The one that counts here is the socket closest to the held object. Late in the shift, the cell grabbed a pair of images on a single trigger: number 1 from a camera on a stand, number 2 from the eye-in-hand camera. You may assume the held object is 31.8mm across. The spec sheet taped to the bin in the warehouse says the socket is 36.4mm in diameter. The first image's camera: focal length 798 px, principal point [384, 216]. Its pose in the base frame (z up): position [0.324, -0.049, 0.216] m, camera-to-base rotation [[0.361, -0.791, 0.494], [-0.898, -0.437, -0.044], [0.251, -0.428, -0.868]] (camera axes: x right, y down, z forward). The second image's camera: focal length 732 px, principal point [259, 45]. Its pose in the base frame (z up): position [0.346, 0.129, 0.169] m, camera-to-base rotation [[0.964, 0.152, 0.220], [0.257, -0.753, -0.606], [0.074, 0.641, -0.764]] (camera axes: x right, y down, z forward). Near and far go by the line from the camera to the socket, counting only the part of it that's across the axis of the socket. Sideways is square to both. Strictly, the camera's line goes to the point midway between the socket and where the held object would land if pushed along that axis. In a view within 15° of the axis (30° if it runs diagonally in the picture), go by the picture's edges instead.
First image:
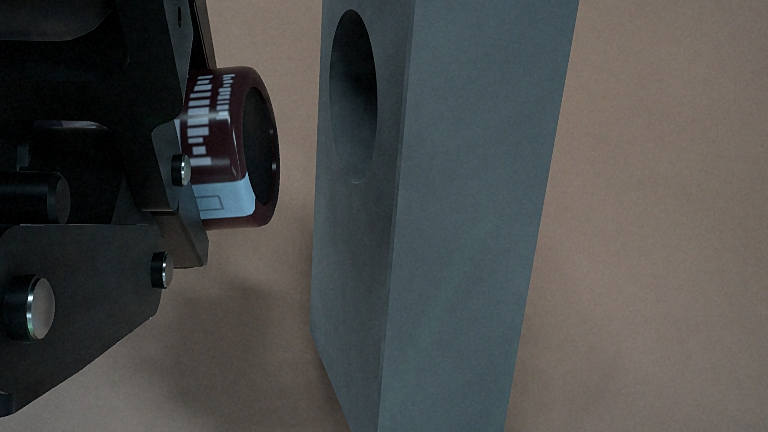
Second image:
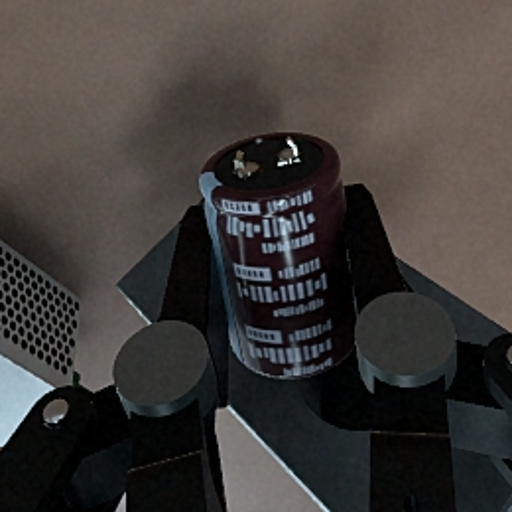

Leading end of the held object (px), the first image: [261, 146]
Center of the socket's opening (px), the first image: [350, 97]
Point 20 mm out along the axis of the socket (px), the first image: [256, 100]
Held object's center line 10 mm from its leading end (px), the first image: [212, 150]
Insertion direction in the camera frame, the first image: [0.95, -0.07, 0.31]
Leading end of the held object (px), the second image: [296, 332]
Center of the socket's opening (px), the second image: [360, 355]
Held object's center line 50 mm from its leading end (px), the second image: [265, 146]
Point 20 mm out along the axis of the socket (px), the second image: [341, 318]
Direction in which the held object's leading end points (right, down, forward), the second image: [0.15, 0.94, 0.30]
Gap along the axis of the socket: 20.7 mm
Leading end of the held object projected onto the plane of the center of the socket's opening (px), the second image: [318, 369]
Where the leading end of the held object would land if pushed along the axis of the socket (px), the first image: [362, 142]
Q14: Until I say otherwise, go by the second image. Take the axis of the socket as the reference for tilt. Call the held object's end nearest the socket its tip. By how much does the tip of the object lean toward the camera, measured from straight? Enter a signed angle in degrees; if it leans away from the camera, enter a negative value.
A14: 18°
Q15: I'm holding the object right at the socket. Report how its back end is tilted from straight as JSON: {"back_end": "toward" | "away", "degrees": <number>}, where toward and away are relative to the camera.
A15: {"back_end": "away", "degrees": 18}
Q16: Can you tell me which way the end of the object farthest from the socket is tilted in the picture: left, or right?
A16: Right
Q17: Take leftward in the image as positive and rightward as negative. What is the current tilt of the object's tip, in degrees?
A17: 17°
